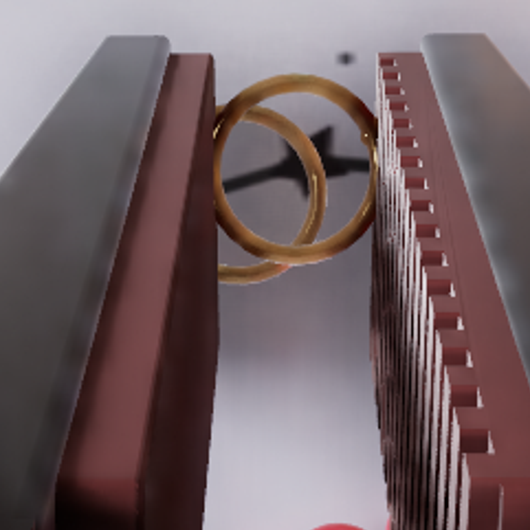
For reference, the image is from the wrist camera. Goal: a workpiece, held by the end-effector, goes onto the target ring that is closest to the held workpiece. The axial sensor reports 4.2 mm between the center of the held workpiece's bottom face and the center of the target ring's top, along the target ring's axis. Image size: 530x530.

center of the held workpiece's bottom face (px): [300, 167]
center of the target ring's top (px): [236, 188]
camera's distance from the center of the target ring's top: 12.8 cm
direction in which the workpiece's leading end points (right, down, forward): [0.02, -0.24, 0.97]
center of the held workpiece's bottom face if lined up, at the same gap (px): [240, 186]
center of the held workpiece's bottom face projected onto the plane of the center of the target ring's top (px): [294, 170]
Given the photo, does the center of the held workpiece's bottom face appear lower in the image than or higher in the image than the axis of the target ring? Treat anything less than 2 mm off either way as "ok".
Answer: ok
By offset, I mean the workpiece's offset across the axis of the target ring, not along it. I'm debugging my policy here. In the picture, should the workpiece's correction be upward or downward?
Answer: Downward
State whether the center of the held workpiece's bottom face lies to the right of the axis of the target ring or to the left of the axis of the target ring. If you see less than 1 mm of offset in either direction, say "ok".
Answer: right
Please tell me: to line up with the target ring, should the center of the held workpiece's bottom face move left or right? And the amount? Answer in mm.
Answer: 4.1 mm left
